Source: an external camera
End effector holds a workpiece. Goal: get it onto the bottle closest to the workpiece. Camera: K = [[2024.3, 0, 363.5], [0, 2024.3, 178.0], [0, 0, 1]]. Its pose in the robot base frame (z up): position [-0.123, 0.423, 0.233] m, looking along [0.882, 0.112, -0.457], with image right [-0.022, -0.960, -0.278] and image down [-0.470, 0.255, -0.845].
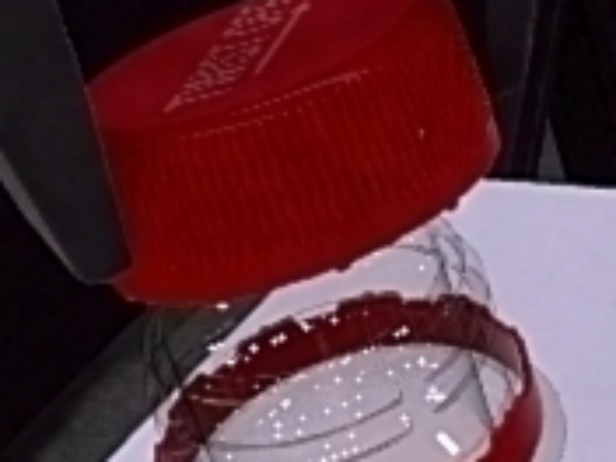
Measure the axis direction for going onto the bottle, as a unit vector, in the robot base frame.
[0.00, 0.00, -1.00]
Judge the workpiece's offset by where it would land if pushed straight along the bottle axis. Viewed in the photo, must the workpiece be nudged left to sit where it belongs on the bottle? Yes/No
Yes
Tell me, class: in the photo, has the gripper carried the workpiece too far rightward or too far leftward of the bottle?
It has carried it too far rightward.
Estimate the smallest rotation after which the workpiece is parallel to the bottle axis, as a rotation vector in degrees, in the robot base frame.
[2, -7, 0]
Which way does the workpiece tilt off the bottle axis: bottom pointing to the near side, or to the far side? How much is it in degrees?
7 deg to the near side
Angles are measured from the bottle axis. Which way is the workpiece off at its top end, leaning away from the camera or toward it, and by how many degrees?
Away from the camera, 7°
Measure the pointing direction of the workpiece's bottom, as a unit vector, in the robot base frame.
[-0.12, -0.04, -0.99]
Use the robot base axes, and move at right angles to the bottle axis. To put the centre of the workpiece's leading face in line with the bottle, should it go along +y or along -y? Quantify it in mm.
2.6 mm +y
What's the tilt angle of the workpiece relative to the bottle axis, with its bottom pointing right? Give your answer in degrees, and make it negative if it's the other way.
1
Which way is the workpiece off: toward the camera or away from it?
Toward the camera, 1.7 mm.
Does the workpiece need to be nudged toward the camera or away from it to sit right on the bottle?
Away from it
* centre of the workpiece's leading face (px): (303, 205)
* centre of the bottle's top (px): (297, 285)
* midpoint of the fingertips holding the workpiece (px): (281, 161)
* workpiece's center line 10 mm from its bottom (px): (256, 80)
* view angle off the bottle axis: 61 deg
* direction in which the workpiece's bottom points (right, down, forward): [0.32, 0.88, 0.34]
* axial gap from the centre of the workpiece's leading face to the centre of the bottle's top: 7.0 mm
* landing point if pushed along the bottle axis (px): (331, 285)
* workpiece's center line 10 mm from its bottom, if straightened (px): (262, 85)
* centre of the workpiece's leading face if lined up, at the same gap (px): (269, 206)
